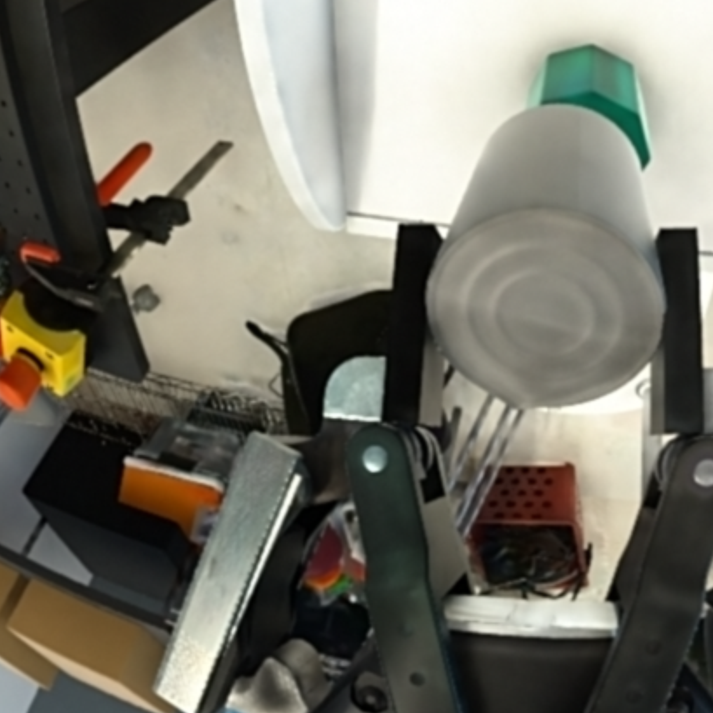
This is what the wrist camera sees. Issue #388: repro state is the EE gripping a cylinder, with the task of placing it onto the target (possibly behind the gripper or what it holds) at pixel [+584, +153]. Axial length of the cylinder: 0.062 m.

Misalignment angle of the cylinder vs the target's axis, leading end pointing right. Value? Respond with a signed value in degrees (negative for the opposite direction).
0
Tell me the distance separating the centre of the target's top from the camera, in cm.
20.6 cm
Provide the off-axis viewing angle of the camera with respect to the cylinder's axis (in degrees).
23°
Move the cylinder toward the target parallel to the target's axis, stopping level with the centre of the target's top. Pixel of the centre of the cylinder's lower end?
(563, 127)
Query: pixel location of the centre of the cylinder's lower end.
(558, 182)
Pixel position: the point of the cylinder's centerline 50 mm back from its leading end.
(547, 284)
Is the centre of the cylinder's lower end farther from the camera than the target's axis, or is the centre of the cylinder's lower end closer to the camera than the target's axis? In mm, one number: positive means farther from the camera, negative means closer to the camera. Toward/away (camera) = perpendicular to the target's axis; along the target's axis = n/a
-8.3
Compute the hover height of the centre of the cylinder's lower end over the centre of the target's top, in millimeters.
30.9 mm
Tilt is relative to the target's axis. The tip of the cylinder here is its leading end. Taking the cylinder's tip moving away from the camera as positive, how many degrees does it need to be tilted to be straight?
-9°
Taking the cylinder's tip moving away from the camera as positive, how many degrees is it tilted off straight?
9°
